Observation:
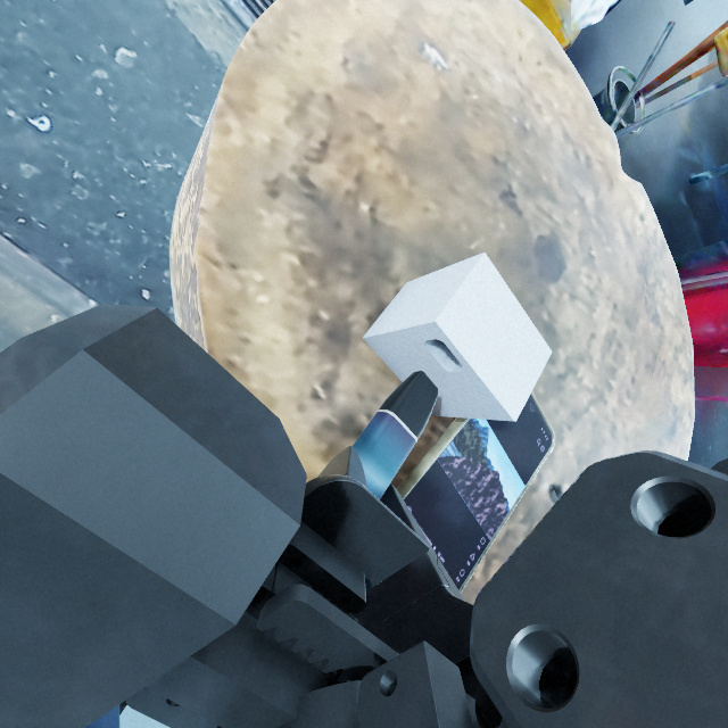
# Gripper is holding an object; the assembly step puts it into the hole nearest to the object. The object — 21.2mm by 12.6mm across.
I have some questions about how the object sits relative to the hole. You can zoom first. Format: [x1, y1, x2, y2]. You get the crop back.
[320, 320, 510, 510]
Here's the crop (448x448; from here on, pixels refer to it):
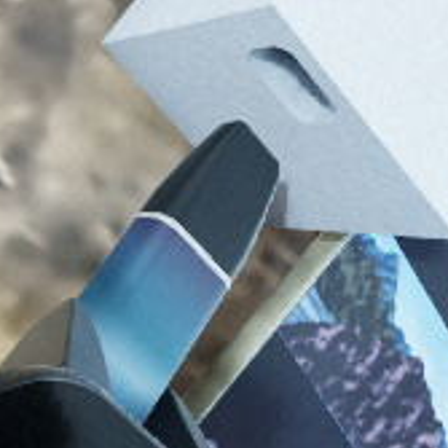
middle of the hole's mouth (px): (292, 86)
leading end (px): (255, 143)
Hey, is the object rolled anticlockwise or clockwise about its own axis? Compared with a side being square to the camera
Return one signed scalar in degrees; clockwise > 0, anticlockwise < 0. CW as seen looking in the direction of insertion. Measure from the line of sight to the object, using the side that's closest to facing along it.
31
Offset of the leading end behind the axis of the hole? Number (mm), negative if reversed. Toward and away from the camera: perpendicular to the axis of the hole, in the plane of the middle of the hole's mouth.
2.4
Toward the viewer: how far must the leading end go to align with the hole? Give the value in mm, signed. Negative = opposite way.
2.4
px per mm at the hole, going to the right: 5.0
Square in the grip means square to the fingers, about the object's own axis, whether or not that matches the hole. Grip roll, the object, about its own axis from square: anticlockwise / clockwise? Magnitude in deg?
clockwise, 1°
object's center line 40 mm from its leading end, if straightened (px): (144, 308)
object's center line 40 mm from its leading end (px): (144, 307)
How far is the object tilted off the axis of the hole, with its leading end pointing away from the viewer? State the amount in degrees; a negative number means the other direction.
1
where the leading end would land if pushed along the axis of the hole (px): (289, 92)
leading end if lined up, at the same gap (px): (257, 138)
